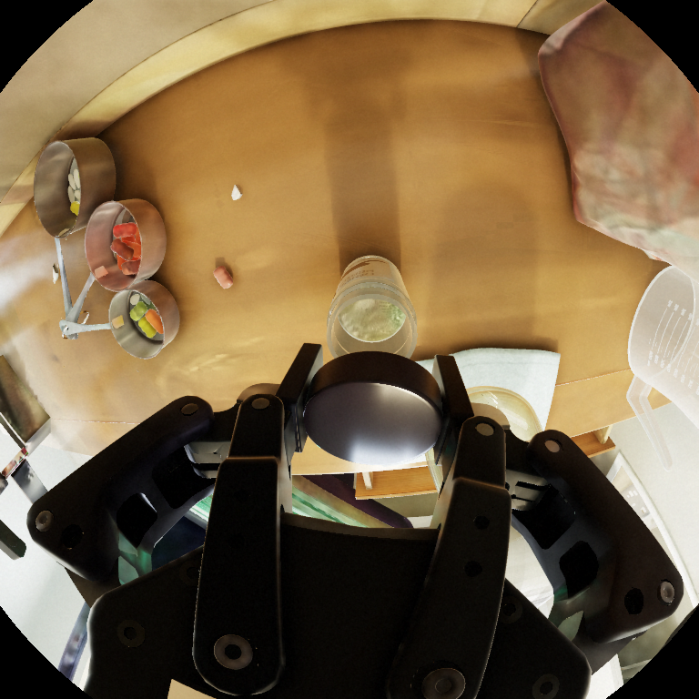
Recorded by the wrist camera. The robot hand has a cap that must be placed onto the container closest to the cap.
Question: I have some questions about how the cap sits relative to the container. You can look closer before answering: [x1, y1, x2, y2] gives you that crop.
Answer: [240, 260, 480, 500]
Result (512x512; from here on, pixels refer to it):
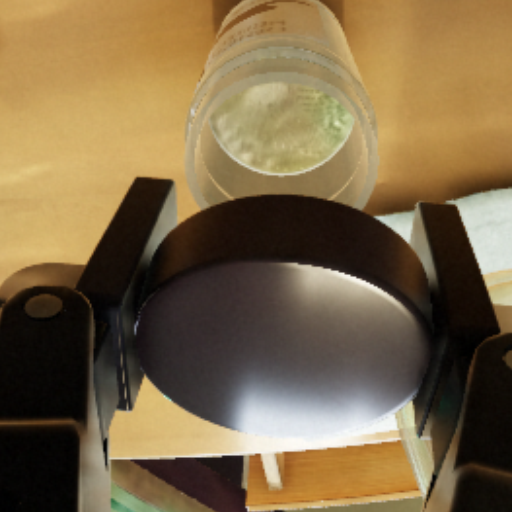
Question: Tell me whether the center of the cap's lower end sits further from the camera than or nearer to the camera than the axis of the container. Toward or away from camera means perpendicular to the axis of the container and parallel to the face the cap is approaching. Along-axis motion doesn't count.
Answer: Further
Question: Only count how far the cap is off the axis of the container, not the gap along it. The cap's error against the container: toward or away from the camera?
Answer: Away
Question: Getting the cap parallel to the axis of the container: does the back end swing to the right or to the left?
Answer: Right
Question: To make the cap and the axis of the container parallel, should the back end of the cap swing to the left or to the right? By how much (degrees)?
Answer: 4° right
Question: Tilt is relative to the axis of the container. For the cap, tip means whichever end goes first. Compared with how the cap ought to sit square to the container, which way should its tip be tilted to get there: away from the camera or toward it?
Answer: Away from the camera
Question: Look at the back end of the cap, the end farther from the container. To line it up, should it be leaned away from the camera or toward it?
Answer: Toward it
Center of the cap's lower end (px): (287, 303)
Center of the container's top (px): (281, 166)
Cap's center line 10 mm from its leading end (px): (282, 354)
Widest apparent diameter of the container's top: 195 px
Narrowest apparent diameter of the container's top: 174 px
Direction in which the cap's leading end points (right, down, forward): [0.13, -0.62, 0.77]
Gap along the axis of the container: 34.2 mm
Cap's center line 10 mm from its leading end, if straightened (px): (287, 345)
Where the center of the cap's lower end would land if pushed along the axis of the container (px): (286, 199)
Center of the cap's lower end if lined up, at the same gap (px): (280, 264)
